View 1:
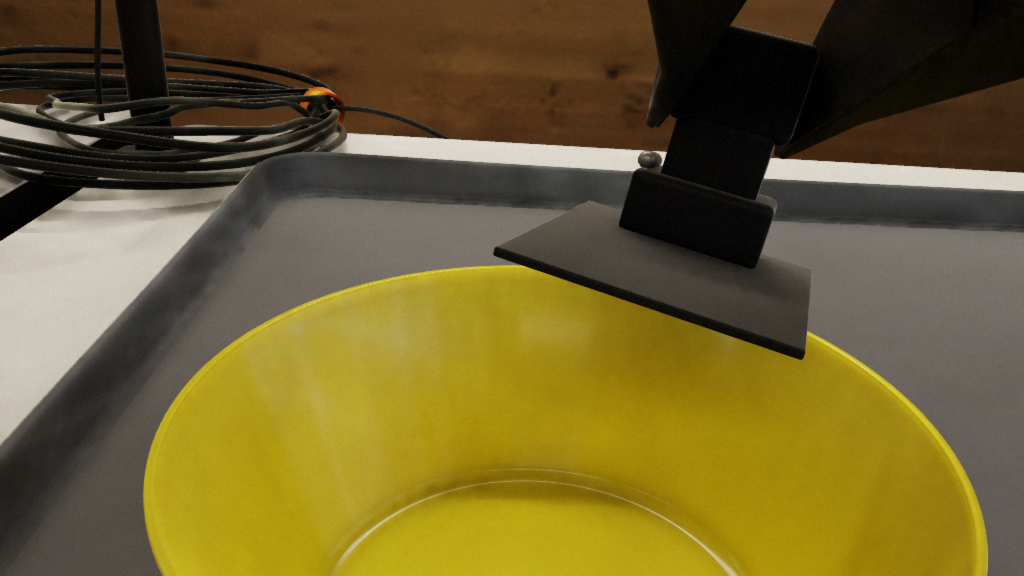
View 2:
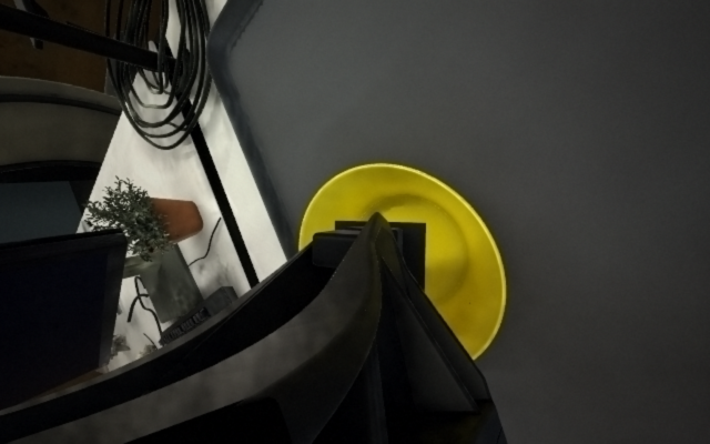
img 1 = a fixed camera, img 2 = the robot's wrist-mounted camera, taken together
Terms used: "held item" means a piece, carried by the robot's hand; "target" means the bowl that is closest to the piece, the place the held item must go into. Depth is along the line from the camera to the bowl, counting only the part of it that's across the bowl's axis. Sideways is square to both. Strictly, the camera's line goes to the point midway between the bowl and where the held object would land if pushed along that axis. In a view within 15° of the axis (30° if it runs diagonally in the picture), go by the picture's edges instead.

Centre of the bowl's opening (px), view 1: (560,419)
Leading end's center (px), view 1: (671,267)
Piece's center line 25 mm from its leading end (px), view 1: (705,158)
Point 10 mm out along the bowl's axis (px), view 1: (564,382)
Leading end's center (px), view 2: (376,276)
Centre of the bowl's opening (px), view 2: (377,274)
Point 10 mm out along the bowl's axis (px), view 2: (372,279)
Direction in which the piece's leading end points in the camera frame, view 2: [0.41, -0.04, 0.91]
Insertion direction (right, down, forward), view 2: [0.52, -0.20, 0.83]
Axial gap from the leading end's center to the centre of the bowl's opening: 35.4 mm
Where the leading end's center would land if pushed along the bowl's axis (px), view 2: (397,258)
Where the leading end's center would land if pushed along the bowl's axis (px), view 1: (652,402)

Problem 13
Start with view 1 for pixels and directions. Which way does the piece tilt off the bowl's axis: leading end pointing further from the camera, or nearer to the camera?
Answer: Nearer

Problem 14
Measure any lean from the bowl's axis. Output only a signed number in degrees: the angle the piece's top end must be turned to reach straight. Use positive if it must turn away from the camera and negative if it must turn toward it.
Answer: -8

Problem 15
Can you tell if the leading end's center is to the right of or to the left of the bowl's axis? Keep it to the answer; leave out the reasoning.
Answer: Right

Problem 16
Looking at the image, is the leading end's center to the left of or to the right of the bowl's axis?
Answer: Right

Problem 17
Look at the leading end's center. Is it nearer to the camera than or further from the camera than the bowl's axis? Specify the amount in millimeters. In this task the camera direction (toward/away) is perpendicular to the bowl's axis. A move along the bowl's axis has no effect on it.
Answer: 12.5 mm further

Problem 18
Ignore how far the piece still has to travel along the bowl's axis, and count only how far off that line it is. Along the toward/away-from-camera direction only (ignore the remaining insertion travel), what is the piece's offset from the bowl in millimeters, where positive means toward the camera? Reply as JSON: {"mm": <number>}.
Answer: {"mm": -12.5}
